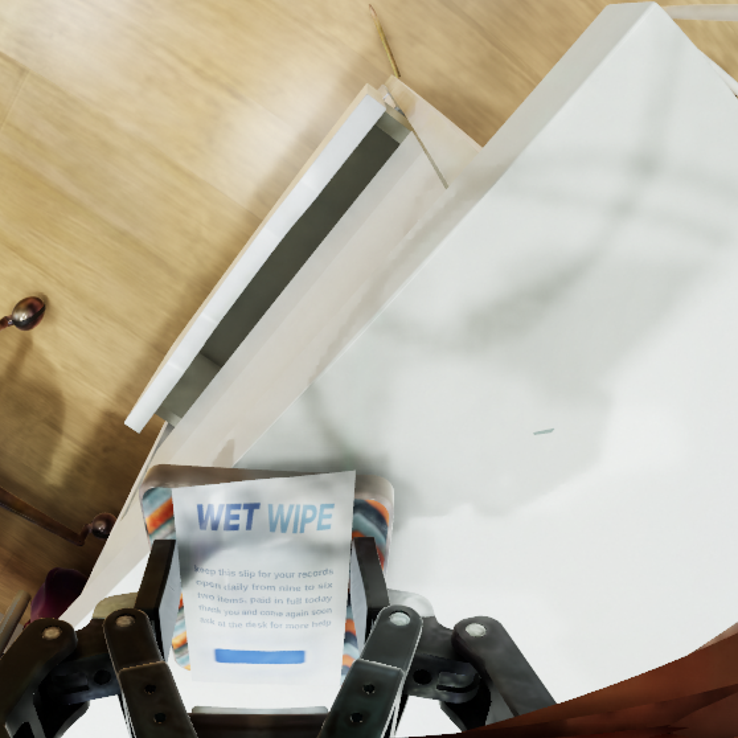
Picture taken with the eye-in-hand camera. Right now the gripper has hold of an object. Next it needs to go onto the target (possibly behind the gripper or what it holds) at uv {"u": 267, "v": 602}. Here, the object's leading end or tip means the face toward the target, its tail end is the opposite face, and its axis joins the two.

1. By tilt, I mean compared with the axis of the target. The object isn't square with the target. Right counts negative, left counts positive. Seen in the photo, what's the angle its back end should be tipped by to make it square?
3.7°

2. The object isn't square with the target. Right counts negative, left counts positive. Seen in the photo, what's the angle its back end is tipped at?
-3.7°
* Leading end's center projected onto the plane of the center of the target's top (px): (268, 569)
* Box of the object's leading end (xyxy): [170, 476, 354, 683]

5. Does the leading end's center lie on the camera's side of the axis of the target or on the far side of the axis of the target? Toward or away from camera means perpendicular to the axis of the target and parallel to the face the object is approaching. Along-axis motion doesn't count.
Camera's side

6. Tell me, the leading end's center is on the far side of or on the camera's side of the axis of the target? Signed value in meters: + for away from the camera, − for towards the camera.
-0.017

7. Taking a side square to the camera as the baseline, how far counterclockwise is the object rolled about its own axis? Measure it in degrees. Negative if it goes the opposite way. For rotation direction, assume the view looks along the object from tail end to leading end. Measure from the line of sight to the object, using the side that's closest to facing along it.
5.0
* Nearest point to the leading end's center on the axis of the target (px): (262, 624)
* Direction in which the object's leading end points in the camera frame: [0.11, -0.37, 0.92]
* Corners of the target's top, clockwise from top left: (133, 481), (396, 497), (369, 689), (175, 670)

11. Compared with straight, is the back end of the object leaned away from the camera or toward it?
Toward the camera
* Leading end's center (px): (264, 592)

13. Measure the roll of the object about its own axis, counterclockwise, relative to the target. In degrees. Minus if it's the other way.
-0.1
